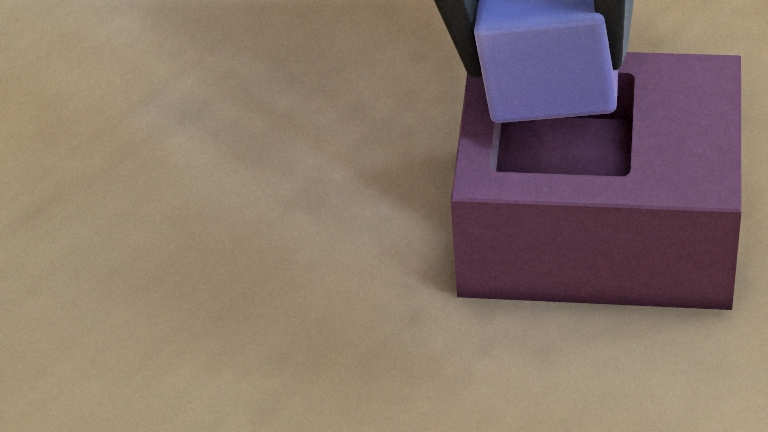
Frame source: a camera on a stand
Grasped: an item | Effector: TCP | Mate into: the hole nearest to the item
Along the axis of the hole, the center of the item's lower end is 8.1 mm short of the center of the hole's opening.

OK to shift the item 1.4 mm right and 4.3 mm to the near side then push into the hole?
No. Tilt the item's tail end 7.4° right and 10.2° to the near side, pivoting on its leading end. Then make that move, and slide it straight in.
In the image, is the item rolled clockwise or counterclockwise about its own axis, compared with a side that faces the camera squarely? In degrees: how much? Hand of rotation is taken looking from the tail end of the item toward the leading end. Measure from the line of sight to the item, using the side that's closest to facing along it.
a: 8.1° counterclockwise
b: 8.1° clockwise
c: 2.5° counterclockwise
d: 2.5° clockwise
b
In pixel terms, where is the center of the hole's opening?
[563, 121]
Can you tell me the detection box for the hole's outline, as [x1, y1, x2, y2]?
[488, 68, 635, 176]
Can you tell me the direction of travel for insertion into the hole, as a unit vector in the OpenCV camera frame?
[0.07, 0.67, 0.74]
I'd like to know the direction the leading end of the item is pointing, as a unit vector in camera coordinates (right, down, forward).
[0.19, 0.78, 0.59]
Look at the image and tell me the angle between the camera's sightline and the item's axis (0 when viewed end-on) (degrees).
56.3
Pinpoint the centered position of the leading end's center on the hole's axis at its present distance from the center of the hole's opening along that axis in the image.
[563, 96]
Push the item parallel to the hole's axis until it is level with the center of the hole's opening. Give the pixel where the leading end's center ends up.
[557, 108]
